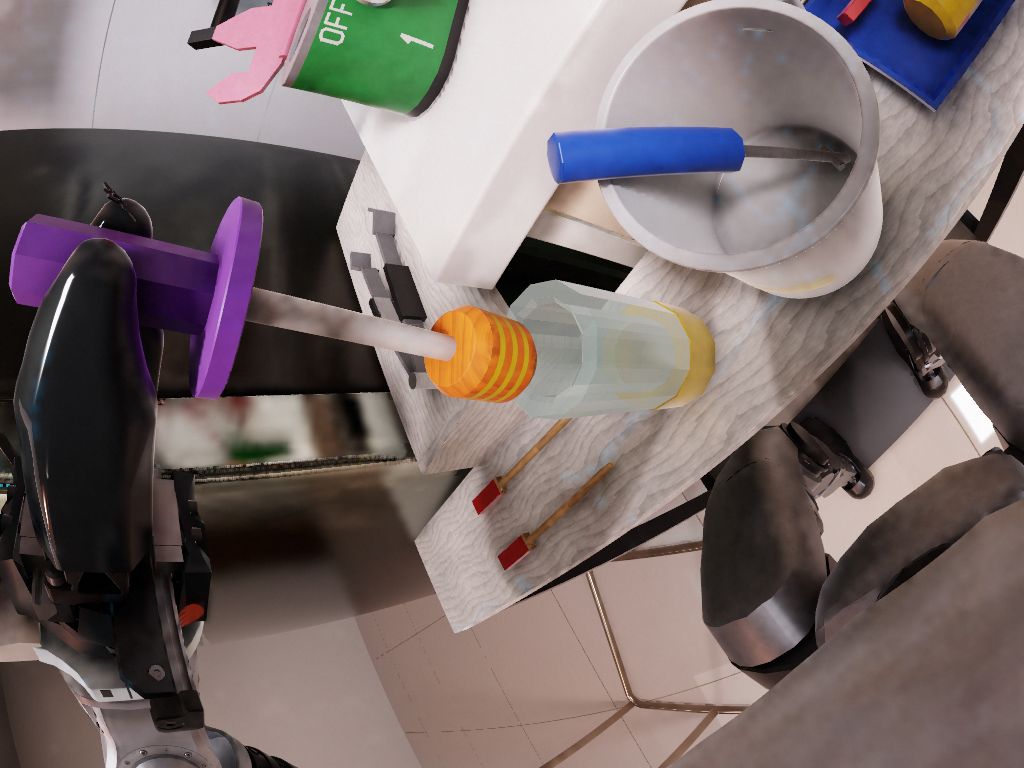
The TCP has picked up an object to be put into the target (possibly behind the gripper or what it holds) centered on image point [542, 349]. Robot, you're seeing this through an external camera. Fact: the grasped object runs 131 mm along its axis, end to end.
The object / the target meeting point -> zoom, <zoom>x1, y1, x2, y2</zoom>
<zoom>150, 70, 730, 650</zoom>
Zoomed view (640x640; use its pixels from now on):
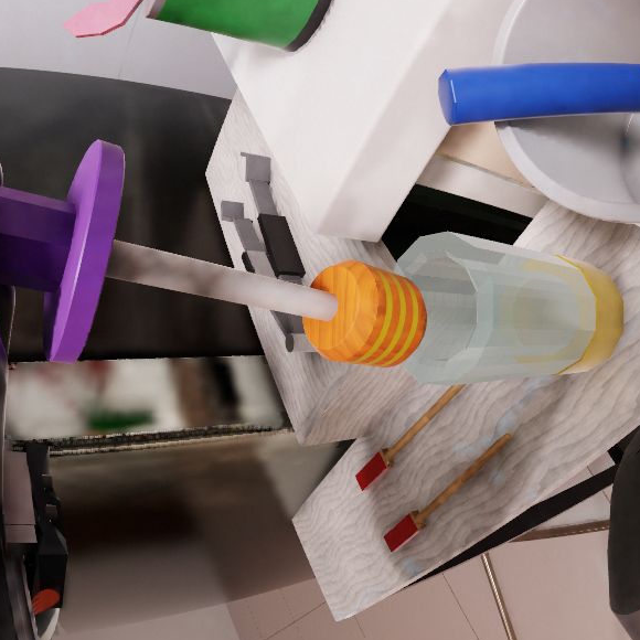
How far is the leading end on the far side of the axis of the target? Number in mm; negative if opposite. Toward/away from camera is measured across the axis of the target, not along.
0.4
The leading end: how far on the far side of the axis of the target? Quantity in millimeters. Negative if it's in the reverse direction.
0.4
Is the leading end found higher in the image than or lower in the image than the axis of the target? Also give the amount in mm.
lower, 4.6 mm
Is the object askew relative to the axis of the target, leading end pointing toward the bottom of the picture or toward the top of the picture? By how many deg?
down, 8 deg
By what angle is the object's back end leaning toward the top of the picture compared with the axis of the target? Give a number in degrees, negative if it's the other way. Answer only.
8
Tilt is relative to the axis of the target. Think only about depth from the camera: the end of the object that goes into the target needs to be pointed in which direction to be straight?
Toward the camera
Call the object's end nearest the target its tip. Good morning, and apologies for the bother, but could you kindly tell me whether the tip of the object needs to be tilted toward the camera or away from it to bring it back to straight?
Toward
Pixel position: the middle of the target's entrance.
x=433, y=308
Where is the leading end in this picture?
x=397, y=323
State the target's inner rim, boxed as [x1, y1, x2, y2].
[396, 251, 476, 365]
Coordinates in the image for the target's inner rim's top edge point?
x=434, y=251
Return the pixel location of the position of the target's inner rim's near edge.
x=477, y=309
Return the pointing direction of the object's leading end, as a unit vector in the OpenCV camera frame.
[0.65, 0.12, 0.75]
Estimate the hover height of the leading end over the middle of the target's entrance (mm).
13.5 mm
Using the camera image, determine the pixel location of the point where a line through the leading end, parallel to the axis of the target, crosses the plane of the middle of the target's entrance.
x=431, y=323
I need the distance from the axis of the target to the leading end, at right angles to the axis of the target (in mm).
4.6 mm
